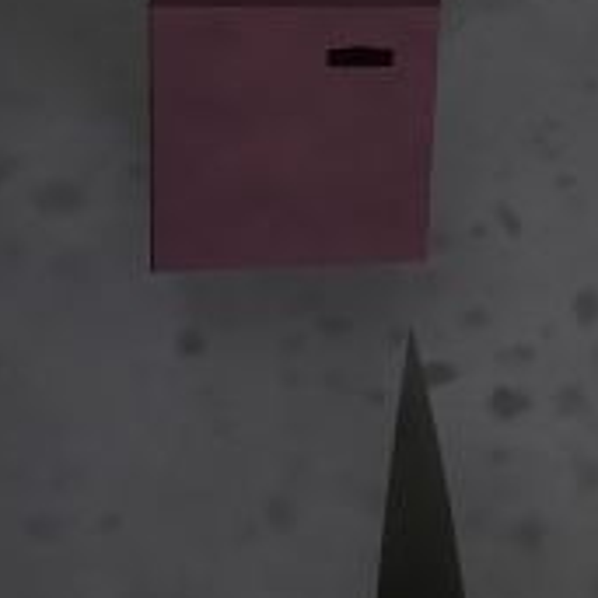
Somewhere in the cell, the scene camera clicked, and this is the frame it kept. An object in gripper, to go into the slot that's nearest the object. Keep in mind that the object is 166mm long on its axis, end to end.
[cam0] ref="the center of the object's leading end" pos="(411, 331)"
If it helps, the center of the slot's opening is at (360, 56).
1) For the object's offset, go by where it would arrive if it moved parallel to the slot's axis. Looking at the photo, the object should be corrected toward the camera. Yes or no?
Yes
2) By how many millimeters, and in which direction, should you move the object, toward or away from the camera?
3 mm toward the camera
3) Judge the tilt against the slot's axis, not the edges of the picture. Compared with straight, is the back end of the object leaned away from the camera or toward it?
Away from the camera
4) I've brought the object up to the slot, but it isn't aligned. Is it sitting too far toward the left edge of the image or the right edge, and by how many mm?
The right edge, 3 mm
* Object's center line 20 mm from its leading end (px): (418, 546)
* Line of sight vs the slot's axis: 29°
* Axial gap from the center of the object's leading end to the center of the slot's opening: 33 mm
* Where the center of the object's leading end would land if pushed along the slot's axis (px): (398, 89)
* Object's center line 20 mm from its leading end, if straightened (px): (422, 531)
